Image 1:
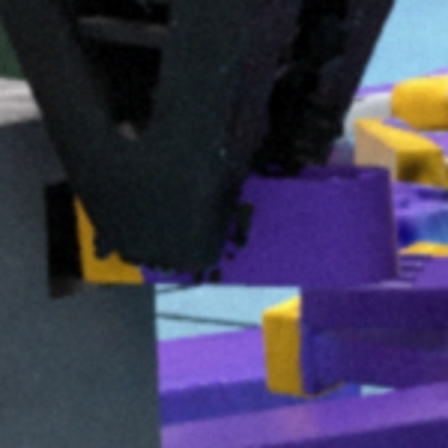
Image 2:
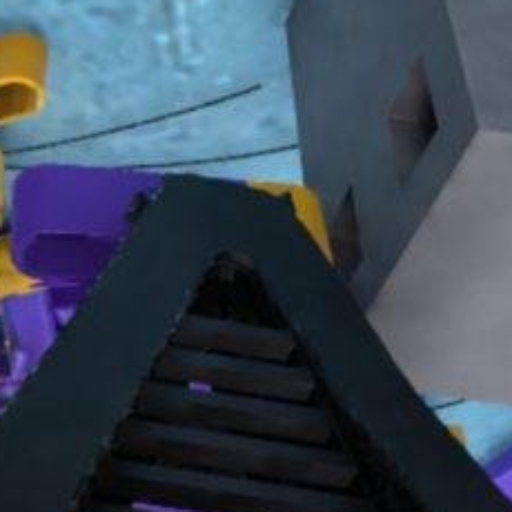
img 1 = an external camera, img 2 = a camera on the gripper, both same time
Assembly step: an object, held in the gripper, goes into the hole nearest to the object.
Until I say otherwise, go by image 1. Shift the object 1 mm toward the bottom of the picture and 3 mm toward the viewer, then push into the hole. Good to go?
Not yet. That move goes the wrong way. Swing the object's tail end 4 degrees toward the bottom of the picture, pivoting on its leading end. Shift the object 1 mm toward the bottom of the picture and 3 mm away from the viewer. Then push it straight in.
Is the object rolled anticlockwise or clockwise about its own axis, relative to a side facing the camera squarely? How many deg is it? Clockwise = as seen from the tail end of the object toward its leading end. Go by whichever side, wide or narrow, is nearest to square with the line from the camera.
10 degrees anticlockwise
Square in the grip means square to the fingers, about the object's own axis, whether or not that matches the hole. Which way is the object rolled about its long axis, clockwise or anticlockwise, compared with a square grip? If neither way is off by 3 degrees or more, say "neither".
neither
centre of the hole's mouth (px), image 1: (82, 234)
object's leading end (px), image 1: (90, 222)
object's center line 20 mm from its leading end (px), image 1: (233, 225)
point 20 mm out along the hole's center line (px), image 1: (225, 251)
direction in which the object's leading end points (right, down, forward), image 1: [-0.77, 0.01, 0.64]
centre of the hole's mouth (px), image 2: (342, 246)
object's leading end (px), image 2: (325, 244)
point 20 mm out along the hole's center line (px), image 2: (193, 225)
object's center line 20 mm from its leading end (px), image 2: (172, 231)
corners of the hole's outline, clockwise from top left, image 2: (351, 183), (362, 259), (333, 309), (324, 235)
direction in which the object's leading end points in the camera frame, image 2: [0.98, 0.09, 0.17]
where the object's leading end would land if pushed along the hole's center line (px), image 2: (350, 247)
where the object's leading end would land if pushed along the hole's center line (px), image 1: (66, 219)
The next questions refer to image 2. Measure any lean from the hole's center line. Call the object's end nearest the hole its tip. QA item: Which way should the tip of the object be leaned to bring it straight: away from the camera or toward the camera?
The tip should be leaned 3° toward the camera.
